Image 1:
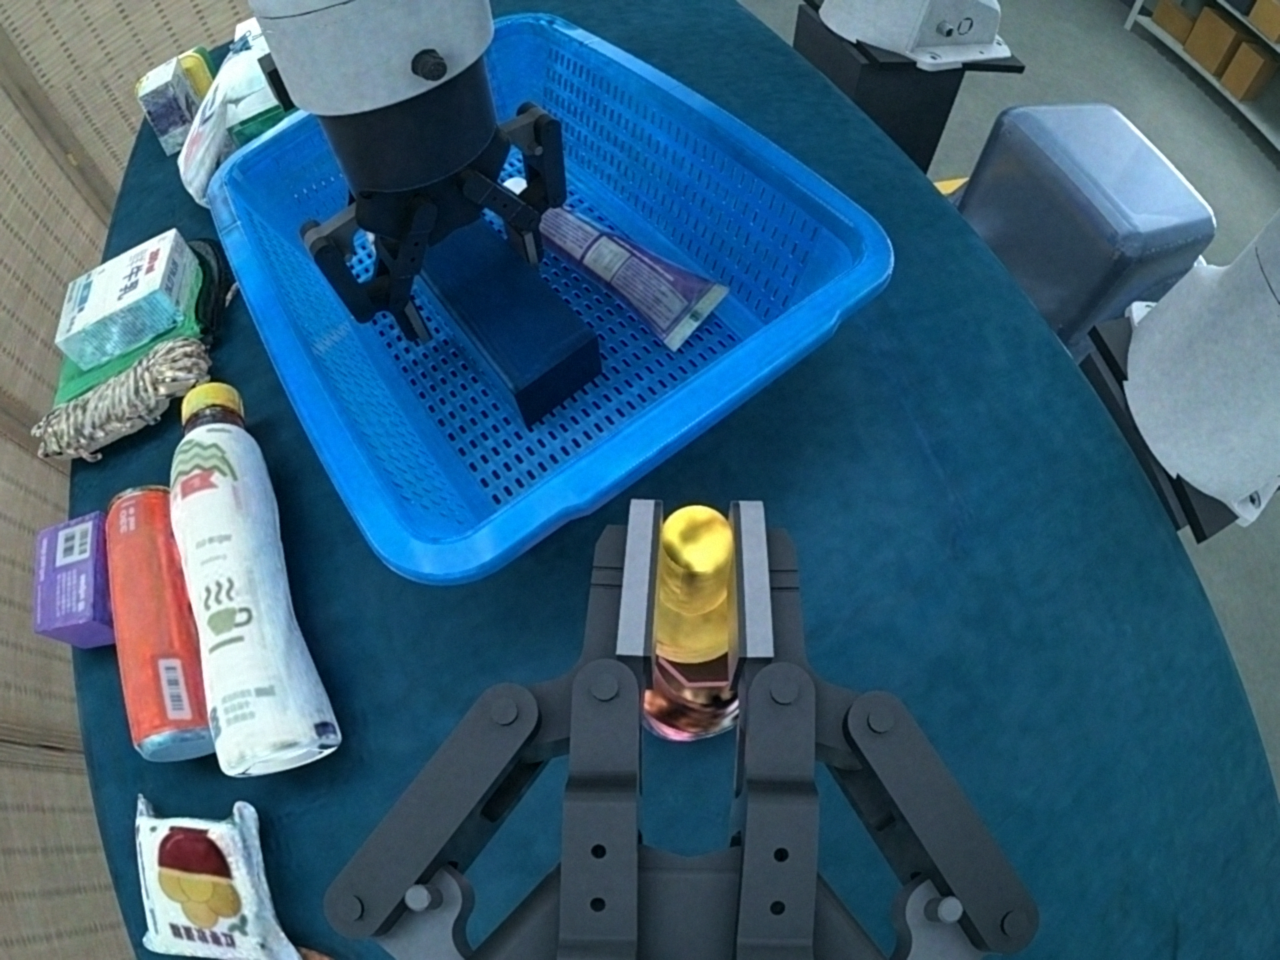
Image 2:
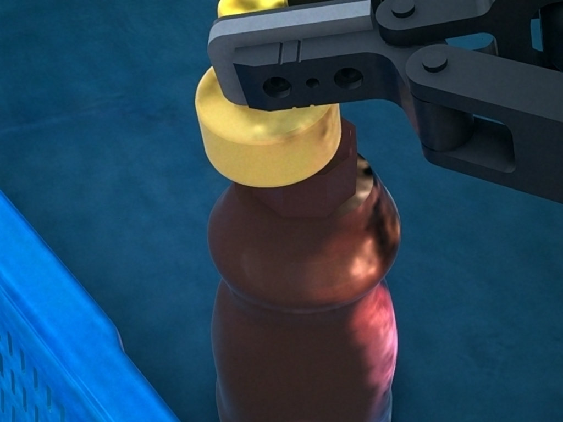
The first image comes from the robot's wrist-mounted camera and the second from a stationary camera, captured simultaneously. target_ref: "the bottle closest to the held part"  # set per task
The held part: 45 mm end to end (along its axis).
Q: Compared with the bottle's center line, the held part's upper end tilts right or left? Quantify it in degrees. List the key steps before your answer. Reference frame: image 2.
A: Bottom at (273, 140)
30 mm back along its center line: (259, 51)
If it were straight, that would be at (271, 50)
The difference has a component of 11.4 px left
At about 4.19 px/mm, that's 11.4 / 4.19 = 2.7 mm
Its upper end leans asin(2.7 / 30) = 5° that way, so its bottom points right
Final answer: 5 degrees left
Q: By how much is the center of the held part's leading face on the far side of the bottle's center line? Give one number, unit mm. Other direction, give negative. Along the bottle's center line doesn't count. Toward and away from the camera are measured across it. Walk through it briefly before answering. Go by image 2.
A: Bottom at (273, 140), bottle at (305, 141)
Gap along the axis ≈ 5.7 mm
Pushed straight on, it lands at (273, 155)
Its miss has a component of 13.9 px to the near side
Scale that way ≈ 2.68 px/mm
Offset = 13.9 / 2.68 = 5.2 mm
Final answer: -5.2
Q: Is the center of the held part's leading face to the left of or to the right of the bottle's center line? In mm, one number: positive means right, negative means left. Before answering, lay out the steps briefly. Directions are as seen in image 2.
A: Bottom at (273, 140), bottle at (305, 141)
Gap along the axis ≈ 5.7 mm
Pushed straight on, it lands at (273, 155)
Its miss has a component of 31.5 px left
Scale that way ≈ 3.8 px/mm
Offset = 31.5 / 3.8 = 8.3 mm
Final answer: -8.3
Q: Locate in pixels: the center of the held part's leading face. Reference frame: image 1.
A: (689, 602)
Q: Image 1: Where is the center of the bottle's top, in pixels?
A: (707, 634)
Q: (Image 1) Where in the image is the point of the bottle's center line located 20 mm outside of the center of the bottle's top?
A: (714, 621)
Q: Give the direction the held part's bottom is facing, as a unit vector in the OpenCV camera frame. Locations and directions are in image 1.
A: [0.03, 0.48, 0.88]
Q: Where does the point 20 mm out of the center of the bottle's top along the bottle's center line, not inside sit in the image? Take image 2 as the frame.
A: (305, 84)
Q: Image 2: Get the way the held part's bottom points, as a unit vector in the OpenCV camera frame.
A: [0.10, 0.65, 0.75]
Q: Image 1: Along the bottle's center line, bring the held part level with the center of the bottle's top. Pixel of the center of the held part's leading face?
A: (688, 606)
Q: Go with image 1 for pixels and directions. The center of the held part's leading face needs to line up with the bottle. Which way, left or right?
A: right
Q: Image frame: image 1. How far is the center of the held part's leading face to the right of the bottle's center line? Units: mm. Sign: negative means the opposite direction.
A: -5.3
